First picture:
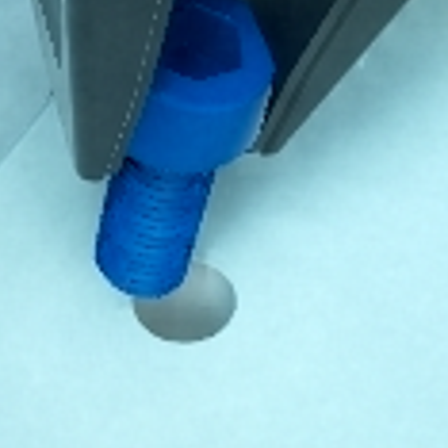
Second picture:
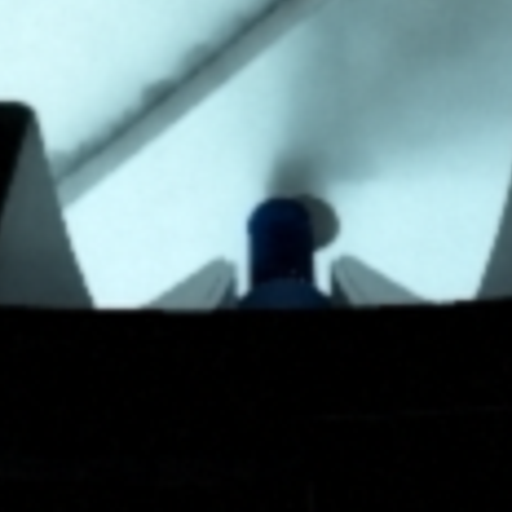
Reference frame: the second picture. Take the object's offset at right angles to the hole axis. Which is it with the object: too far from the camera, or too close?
Too close to the camera, 2.2 mm.
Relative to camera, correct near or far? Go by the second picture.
Far
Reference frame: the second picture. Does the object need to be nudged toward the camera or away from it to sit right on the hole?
Away from it
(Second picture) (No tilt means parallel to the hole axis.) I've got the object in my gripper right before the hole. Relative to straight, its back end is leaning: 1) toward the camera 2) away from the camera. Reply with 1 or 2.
2
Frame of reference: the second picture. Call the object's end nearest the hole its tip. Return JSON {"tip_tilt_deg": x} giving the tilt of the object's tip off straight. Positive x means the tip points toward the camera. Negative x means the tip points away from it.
{"tip_tilt_deg": 3}
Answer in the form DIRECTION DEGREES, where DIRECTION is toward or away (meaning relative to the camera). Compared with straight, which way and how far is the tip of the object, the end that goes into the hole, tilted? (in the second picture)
toward 3
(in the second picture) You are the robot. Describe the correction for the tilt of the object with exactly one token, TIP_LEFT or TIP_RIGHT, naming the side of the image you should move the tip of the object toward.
TIP_RIGHT
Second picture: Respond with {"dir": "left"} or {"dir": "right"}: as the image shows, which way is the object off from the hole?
{"dir": "left"}
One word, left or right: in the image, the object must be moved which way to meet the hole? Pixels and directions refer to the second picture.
right
